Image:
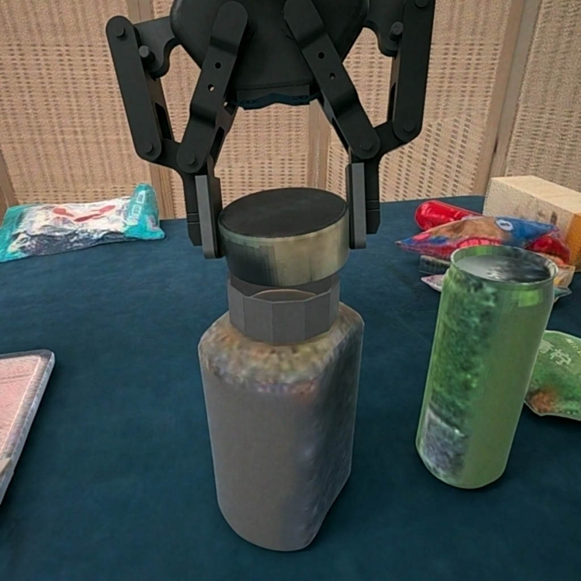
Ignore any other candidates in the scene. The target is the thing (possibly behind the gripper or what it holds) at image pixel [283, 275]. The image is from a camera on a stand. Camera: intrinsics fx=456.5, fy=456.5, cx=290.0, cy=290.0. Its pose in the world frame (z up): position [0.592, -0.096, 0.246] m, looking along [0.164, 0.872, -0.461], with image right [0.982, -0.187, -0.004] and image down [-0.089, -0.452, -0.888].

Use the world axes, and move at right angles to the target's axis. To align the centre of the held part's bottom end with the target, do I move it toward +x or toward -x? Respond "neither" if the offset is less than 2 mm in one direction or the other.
-x
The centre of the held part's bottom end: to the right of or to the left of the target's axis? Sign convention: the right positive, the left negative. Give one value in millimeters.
2
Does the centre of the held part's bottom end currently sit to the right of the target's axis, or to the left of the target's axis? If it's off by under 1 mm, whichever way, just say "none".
Right
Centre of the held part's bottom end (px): [287, 254]
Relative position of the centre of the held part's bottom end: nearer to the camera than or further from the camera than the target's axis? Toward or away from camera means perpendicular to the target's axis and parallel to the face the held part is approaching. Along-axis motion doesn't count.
Further
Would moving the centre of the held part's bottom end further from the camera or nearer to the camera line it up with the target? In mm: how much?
Nearer, 10 mm
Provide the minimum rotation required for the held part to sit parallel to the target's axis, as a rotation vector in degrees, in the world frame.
[-4, 6, 0]
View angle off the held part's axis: 62 deg
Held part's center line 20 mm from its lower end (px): [283, 217]
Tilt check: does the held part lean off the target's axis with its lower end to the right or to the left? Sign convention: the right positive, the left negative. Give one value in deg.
5
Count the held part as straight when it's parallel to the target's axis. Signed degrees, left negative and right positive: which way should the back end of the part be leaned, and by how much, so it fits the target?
+5°
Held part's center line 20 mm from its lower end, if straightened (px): [287, 216]
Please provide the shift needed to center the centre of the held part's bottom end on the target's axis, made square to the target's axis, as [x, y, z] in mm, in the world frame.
[-4.1, -9.2, 0.0]
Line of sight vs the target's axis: 64 deg
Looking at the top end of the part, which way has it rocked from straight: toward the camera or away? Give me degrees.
Toward the camera, 5°
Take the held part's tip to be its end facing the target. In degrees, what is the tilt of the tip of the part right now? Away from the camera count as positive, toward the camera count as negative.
+5°
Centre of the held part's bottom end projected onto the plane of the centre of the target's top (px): [287, 267]
